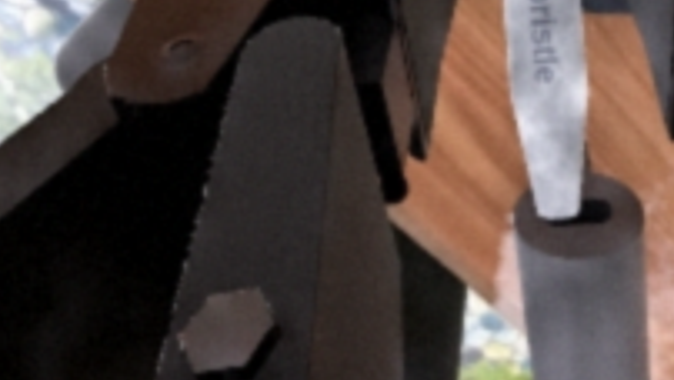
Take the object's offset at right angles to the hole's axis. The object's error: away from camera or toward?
Toward the camera.
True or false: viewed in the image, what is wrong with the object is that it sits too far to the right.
False
